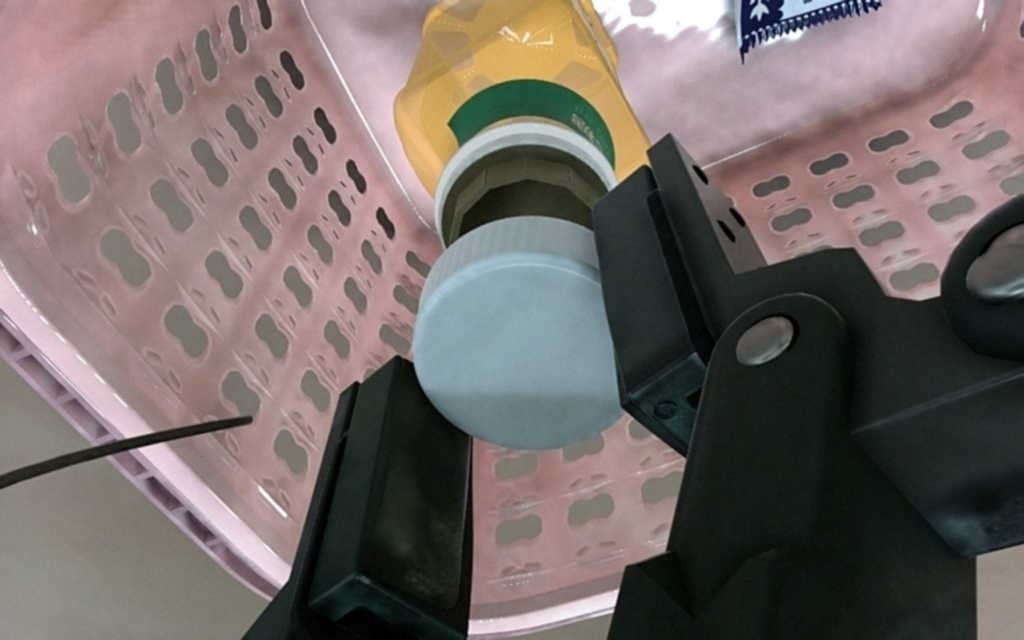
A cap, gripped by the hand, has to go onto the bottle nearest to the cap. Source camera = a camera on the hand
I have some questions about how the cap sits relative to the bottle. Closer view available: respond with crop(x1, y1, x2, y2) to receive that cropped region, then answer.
crop(330, 50, 780, 500)
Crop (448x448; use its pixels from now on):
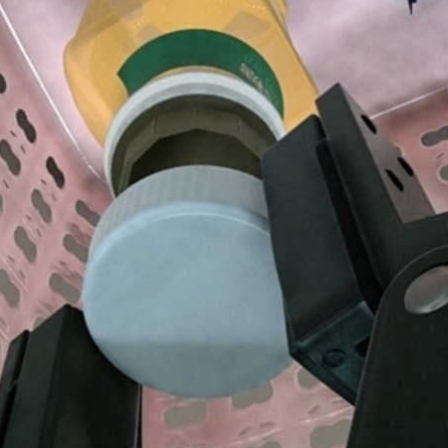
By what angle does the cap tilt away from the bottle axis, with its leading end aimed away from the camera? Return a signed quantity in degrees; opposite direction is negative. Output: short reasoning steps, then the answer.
If it were straight, the cap would be seen about 35° from end-on
It's seen about 31° from end-on
Its back end leans 35 - 31 = 4° closer to the camera, so its leading end points farther from the camera
So: 4
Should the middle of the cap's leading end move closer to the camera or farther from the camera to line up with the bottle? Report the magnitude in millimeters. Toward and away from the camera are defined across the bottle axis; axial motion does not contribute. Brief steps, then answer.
Leading end at (202, 268), bottle at (198, 195)
Gap along the axis ≈ 32.3 mm
Pushed straight on, it lands at (197, 179)
Its miss has a component of 16.6 px closer to the camera
Scale that way ≈ 4.23 px/mm
Offset = 16.6 / 4.23 = 3.9 mm
So: 3.9 mm farther
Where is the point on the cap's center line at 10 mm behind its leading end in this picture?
(199, 301)
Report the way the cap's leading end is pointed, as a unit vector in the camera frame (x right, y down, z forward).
[0.06, -0.52, 0.85]
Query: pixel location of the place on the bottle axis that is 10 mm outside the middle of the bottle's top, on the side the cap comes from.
(199, 220)
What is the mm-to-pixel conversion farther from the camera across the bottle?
4.2
